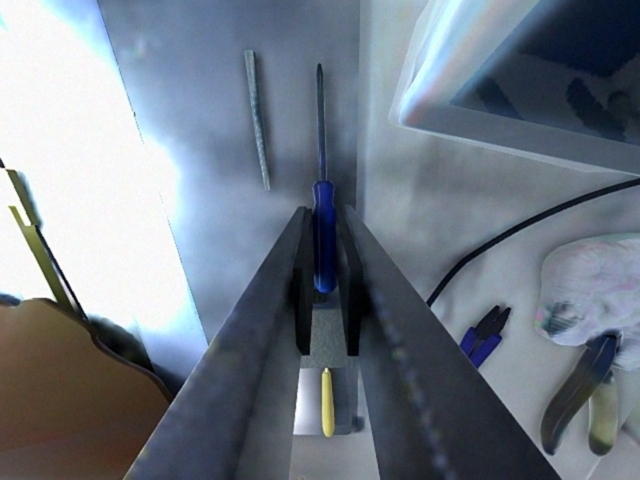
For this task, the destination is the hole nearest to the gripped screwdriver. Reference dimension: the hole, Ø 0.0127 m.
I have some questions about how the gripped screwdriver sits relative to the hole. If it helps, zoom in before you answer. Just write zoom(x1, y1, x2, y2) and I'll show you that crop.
zoom(260, 220, 380, 340)
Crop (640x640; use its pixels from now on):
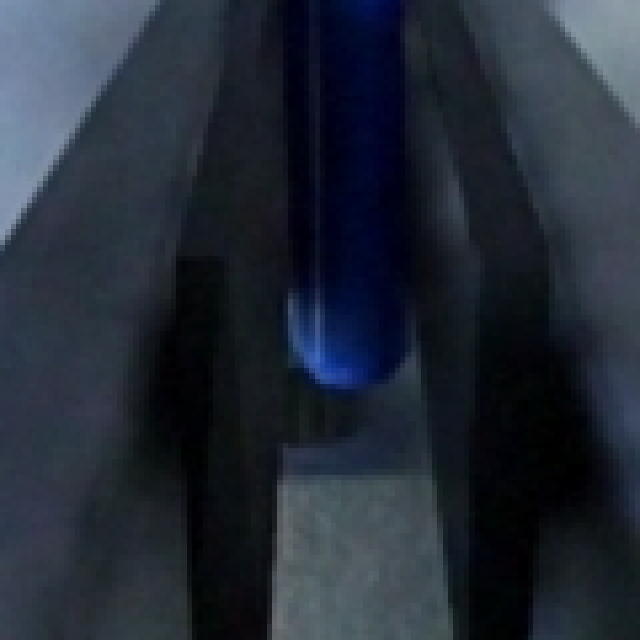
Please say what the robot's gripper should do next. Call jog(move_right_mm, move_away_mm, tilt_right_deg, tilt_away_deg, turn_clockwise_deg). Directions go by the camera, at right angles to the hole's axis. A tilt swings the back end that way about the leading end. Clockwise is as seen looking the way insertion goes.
jog(-4.4, 0.2, 0, -10, 0)
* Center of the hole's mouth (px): (309, 403)
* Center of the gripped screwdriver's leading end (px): (356, 369)
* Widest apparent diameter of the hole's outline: 138 px
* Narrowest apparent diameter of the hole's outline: 81 px
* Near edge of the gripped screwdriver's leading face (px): (358, 392)
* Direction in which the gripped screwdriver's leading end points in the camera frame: [0.04, 0.99, 0.16]
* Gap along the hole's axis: 4 mm
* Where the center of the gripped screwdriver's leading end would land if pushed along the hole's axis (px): (357, 402)
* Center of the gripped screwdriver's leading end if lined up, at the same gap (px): (308, 370)
